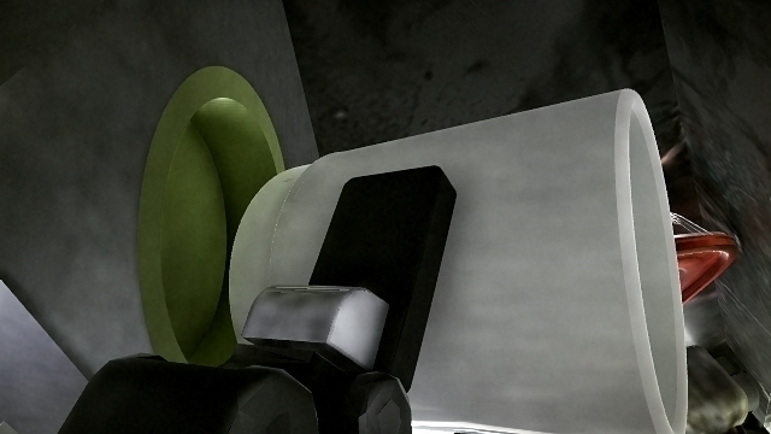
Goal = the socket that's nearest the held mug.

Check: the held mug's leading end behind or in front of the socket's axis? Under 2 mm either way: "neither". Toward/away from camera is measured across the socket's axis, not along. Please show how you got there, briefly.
Leading end at (317, 286), socket at (237, 239)
Gap along the axis ≈ 16.7 mm
Pushed straight in, it lands at (259, 286)
Its miss has a component of 23.3 px away from the viewer
Scale that way ≈ 1.48 px/mm
Offset = 23.3 / 1.48 = 15.7 mm
So: Behind
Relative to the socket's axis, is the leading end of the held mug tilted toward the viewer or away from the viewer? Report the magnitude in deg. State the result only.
Away, 23°
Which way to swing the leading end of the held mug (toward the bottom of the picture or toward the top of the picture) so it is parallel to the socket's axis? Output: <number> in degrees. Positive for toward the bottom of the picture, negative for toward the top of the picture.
-4
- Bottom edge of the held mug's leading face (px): (323, 409)
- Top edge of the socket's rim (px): (240, 103)
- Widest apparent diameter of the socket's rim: 287 px
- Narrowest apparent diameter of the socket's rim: 123 px
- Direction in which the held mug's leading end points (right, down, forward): [-0.85, 0.12, 0.52]
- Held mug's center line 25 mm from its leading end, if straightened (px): (406, 287)
